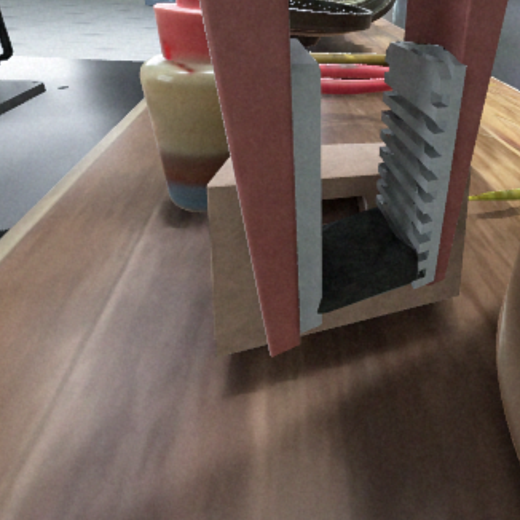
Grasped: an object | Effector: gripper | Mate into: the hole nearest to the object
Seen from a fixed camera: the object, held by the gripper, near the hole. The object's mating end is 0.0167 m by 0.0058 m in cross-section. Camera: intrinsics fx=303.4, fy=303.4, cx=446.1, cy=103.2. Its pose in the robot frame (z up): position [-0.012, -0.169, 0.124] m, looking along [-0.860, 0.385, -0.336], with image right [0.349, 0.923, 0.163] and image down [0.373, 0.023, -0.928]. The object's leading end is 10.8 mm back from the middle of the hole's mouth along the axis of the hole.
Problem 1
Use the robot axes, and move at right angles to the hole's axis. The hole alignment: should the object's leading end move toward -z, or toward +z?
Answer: -z
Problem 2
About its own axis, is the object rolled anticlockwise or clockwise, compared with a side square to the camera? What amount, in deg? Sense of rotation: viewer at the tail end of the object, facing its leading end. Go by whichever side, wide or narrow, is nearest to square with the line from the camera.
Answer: clockwise, 15°
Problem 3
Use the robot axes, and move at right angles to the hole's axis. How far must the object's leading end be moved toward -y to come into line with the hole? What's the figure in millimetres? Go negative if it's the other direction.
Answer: 2.5
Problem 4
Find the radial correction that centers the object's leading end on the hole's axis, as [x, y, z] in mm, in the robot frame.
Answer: [0.5, -2.5, -2.4]
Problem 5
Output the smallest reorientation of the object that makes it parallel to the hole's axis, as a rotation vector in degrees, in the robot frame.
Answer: [1, 3, -6]
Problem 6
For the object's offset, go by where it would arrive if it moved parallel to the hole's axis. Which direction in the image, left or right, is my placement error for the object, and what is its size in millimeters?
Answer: Right, 2.7 mm
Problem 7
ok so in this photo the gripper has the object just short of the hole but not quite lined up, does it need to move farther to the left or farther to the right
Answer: farther to the left
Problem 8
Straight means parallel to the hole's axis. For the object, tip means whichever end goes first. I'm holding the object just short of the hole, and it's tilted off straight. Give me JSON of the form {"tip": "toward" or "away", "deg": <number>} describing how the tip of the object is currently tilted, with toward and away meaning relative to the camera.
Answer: {"tip": "away", "deg": 2}
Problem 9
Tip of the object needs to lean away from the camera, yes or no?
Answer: No
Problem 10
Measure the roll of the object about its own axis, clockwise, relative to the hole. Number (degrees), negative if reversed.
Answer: -4
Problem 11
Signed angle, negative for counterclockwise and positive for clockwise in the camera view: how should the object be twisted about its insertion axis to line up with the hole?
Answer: 4°
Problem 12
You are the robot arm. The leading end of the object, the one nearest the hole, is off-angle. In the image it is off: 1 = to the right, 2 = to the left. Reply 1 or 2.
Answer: 2
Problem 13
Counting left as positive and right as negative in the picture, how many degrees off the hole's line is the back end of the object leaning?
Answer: -6°
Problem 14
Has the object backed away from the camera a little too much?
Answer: No
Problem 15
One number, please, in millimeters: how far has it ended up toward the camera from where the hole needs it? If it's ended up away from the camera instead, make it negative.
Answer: +2.2 mm
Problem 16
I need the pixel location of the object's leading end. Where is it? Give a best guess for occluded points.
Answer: [345, 223]
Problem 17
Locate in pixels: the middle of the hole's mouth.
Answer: [331, 210]
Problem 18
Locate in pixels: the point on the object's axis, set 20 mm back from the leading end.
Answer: [368, 283]
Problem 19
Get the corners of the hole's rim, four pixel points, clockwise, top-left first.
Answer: [291, 202], [367, 194], [366, 218], [291, 228]
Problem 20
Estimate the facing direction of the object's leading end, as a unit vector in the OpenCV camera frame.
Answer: [-0.48, -0.13, 0.87]
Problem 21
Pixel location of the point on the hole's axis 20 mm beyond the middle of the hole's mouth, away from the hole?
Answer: [334, 264]
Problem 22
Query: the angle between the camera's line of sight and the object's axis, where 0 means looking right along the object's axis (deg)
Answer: 30°
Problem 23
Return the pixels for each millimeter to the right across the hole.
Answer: 4.4
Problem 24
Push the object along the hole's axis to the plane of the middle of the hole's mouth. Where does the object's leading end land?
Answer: [342, 200]
